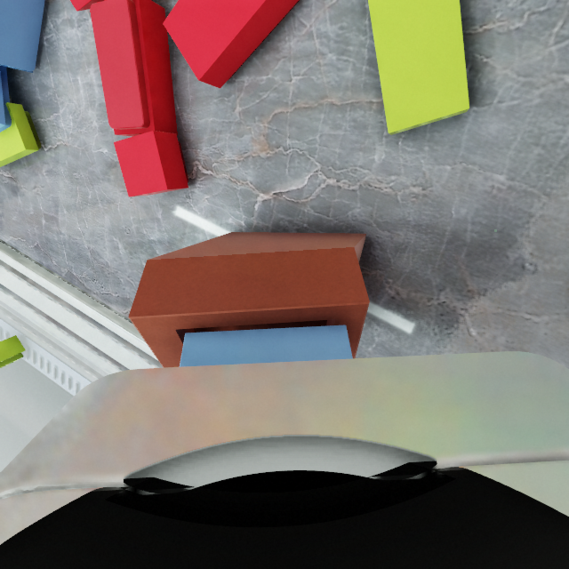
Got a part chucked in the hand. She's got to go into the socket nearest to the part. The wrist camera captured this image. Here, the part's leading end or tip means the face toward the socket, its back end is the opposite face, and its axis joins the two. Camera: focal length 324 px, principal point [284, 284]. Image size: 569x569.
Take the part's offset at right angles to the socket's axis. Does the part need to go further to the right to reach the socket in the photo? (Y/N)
N

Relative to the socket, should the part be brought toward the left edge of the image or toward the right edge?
It should be brought toward the left edge.

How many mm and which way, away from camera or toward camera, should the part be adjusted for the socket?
1.9 mm away from the camera.

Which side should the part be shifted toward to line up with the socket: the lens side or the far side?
the far side
